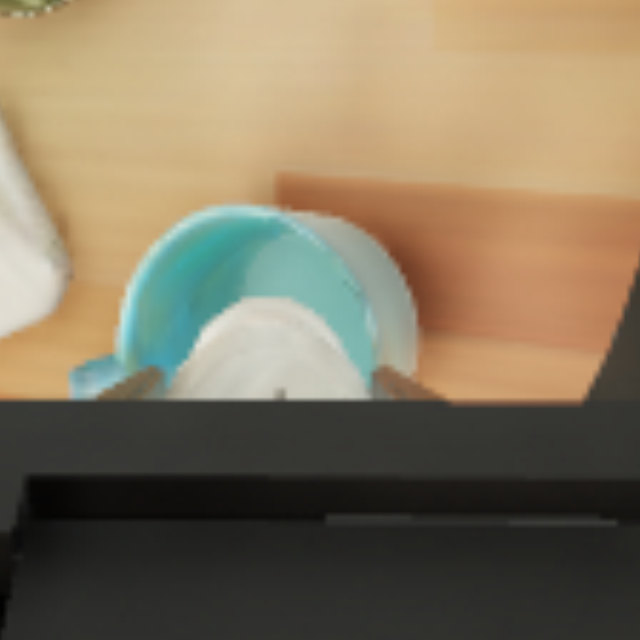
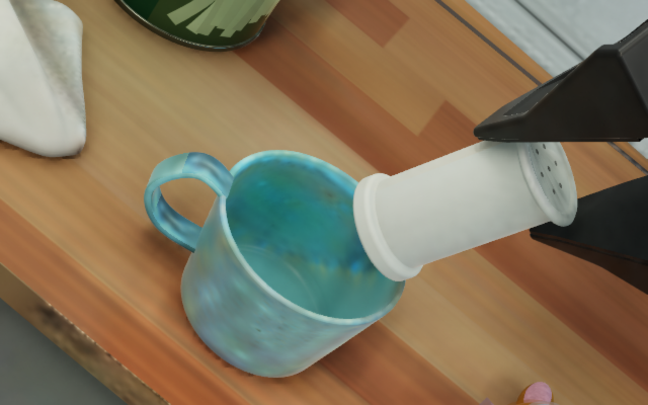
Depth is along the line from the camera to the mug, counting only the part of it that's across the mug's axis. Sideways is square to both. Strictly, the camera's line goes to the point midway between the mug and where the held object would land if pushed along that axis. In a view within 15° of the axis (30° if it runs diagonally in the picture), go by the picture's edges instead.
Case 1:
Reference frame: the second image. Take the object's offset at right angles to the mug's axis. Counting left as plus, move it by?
13 mm
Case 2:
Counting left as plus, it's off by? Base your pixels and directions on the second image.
-13 mm
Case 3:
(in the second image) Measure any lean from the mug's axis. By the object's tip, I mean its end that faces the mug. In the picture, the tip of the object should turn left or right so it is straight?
right
